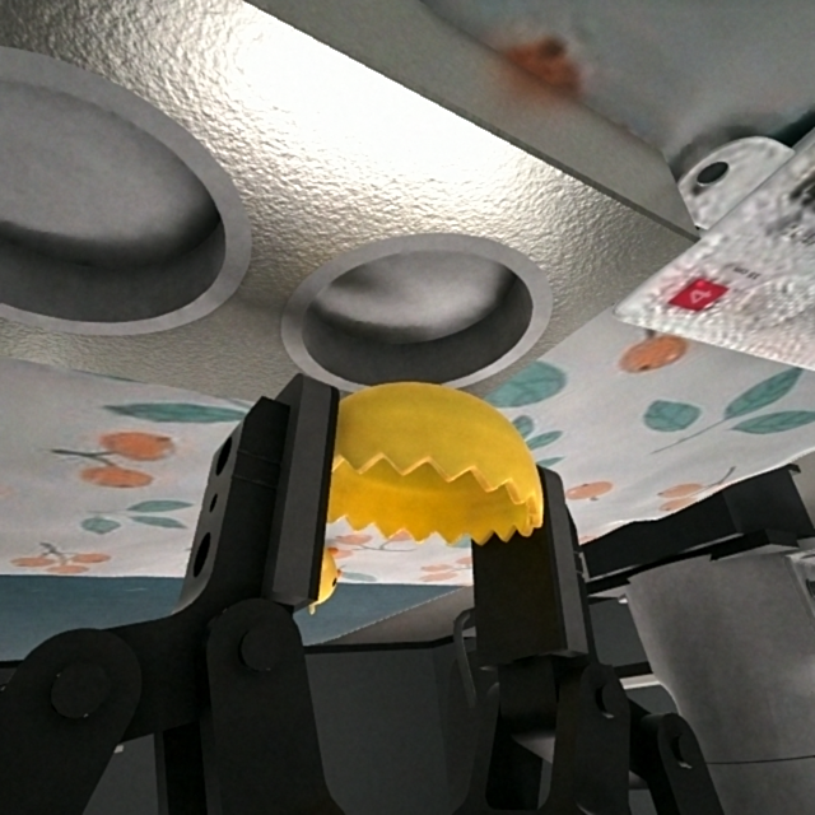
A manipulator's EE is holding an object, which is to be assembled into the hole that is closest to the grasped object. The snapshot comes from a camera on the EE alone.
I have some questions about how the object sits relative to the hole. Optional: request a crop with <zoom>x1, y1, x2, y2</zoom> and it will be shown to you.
<zoom>200, 210, 590, 600</zoom>
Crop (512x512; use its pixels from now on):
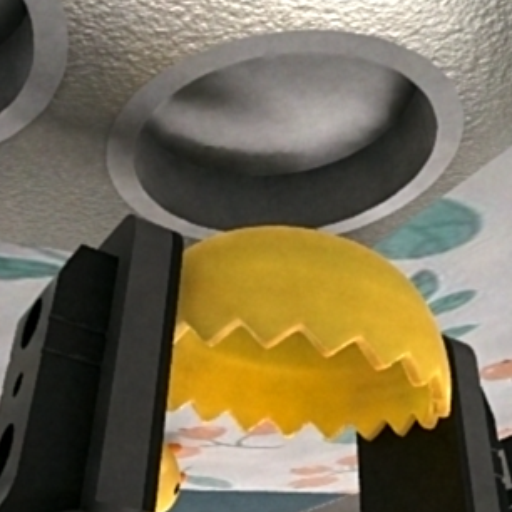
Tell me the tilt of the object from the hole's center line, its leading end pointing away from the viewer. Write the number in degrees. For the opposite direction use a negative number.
-1
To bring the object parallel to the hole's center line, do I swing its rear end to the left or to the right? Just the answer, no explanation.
right
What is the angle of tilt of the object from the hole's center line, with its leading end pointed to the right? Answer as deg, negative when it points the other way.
13
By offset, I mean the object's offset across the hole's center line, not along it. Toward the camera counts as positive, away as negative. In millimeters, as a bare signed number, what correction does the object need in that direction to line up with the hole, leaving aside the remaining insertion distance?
5
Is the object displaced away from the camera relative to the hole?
Yes
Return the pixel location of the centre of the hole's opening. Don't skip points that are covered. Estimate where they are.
[286, 158]
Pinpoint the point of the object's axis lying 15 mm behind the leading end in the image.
[284, 356]
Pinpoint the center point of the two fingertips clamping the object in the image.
[281, 336]
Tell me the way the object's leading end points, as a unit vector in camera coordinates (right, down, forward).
[0.12, -0.90, 0.43]
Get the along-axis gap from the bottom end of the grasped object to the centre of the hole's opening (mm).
16
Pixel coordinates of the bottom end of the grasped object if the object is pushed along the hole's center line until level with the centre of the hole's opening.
[283, 178]
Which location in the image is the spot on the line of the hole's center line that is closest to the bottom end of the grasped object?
[299, 245]
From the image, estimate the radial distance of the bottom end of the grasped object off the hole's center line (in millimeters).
5
